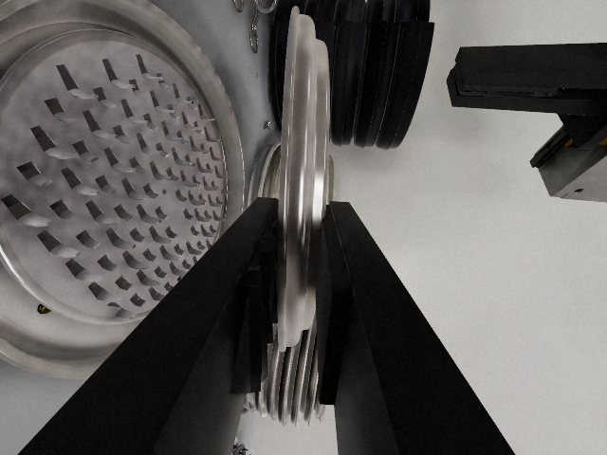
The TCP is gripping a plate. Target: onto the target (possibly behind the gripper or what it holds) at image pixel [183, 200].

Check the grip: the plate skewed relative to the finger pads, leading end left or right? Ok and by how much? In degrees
Left, 88°
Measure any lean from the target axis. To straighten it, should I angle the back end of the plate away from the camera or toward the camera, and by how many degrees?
Toward the camera, 11 degrees
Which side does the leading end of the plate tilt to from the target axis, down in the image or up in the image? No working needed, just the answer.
Down
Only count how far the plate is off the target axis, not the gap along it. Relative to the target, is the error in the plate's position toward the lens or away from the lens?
Away from the lens
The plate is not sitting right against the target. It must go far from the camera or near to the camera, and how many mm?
Near to the camera, by 25.3 mm.
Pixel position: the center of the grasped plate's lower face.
(289, 195)
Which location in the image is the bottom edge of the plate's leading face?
(283, 327)
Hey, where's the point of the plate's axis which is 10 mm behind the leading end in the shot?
(307, 196)
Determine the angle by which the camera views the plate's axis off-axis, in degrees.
88°
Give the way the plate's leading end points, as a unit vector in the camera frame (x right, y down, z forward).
[-1.00, -0.04, -0.03]
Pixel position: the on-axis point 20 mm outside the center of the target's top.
(223, 205)
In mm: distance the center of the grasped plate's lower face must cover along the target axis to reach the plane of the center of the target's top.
44.8 mm
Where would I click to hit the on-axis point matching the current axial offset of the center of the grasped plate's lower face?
(275, 211)
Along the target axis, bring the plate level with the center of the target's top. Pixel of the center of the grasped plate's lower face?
(213, 187)
